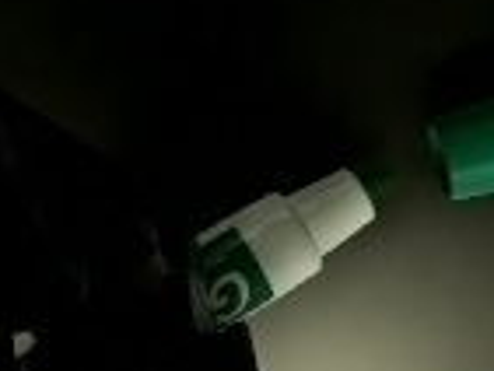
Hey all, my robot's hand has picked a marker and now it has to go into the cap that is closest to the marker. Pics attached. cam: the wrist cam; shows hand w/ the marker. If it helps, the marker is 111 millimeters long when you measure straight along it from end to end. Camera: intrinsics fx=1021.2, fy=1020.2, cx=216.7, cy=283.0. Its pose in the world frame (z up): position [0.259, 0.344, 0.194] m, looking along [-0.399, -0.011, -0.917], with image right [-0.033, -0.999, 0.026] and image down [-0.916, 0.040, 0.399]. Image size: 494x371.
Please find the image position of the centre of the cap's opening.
[439, 160]
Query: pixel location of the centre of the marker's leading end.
[390, 174]
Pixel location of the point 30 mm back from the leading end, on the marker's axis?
[256, 255]
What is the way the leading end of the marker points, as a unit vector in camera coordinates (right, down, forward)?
[0.85, -0.52, 0.07]
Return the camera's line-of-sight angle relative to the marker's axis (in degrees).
75 degrees
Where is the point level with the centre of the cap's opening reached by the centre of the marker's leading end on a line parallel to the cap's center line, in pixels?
[437, 161]
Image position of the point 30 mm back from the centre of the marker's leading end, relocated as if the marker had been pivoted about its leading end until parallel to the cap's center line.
[238, 214]
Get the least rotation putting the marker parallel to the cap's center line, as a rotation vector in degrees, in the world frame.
[-14, -3, -12]
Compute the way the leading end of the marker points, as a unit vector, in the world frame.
[0.42, -0.87, -0.25]
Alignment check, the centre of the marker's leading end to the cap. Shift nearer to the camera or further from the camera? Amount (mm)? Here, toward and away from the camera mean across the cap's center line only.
Hard to tell from this view: probably between 13.0 mm nearer and 4.0 mm further. A closer look or another angle would help.
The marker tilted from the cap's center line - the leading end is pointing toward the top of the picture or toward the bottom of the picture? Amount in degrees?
Up, 16 degrees
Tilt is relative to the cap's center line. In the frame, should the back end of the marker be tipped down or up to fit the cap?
up
